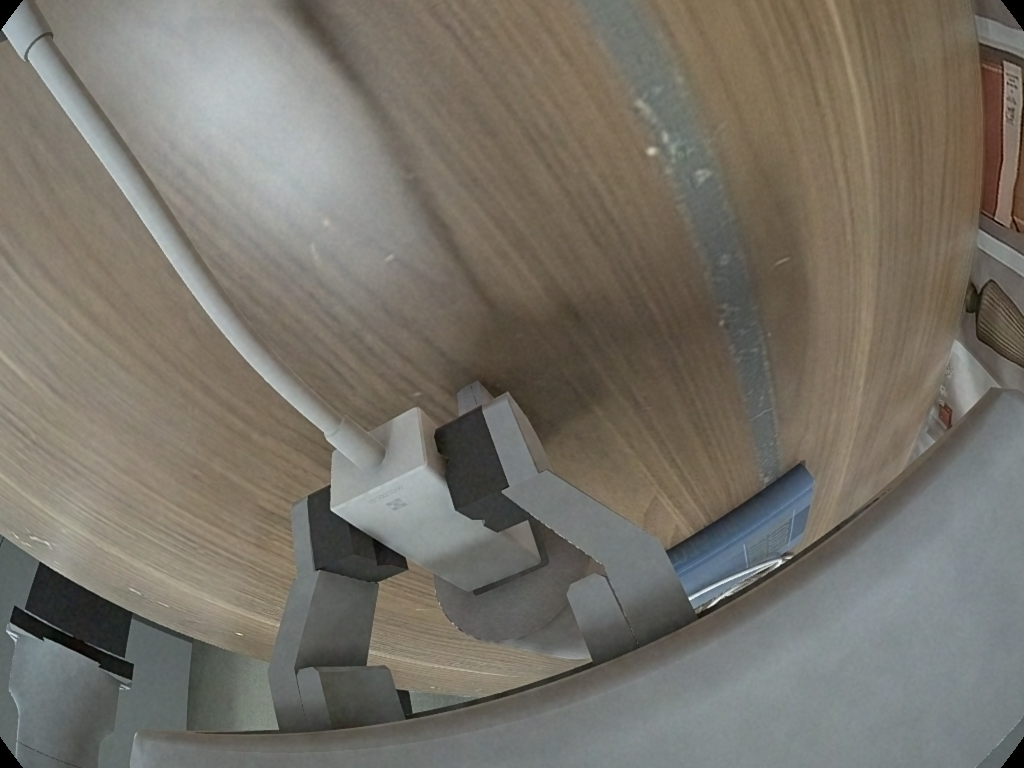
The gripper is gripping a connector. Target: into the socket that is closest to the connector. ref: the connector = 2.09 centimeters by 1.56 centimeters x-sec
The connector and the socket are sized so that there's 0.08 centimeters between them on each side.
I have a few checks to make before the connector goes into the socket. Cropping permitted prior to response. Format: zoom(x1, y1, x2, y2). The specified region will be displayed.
zoom(270, 270, 720, 720)
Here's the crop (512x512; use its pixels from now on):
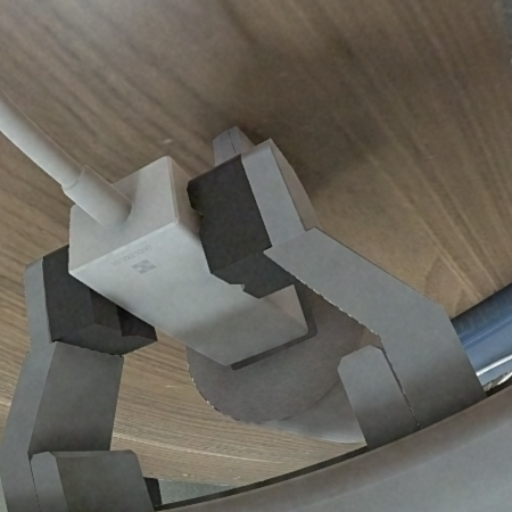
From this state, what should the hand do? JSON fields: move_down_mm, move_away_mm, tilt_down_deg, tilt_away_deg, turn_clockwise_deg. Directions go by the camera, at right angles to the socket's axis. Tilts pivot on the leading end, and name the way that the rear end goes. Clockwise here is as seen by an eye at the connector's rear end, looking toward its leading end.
{"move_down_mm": -0.8, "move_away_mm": -0.1, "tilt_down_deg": 3, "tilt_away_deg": 6, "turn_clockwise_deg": 1}
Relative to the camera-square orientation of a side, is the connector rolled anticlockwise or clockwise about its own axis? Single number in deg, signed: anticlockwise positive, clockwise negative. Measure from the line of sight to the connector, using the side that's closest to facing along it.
-35
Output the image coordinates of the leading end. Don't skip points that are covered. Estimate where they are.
(258, 321)
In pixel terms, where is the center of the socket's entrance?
(265, 321)
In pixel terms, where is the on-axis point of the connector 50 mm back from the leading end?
(112, 208)
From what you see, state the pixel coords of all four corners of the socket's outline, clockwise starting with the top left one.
(220, 308), (299, 269), (318, 334), (232, 372)
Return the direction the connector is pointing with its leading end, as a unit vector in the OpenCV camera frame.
[0.41, 0.62, 0.67]
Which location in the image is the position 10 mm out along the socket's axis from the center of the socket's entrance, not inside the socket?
(241, 306)
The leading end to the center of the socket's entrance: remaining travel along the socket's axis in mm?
2.4 mm
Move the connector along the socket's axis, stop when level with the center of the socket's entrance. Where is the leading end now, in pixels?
(263, 324)
